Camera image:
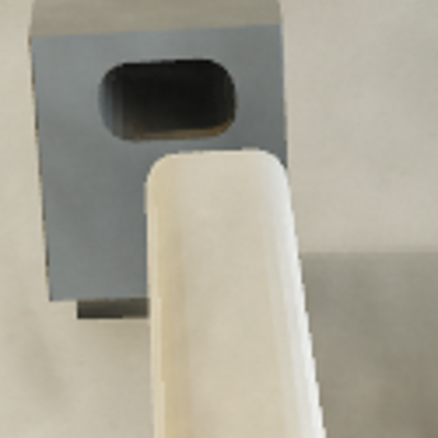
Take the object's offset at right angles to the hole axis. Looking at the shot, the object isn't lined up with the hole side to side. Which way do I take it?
Left
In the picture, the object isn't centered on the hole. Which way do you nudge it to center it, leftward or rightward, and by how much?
Leftward, 4.9 mm
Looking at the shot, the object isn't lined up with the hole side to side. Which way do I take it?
Left
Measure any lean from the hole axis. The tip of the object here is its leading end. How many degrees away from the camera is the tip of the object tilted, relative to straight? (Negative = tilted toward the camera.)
-9.2°
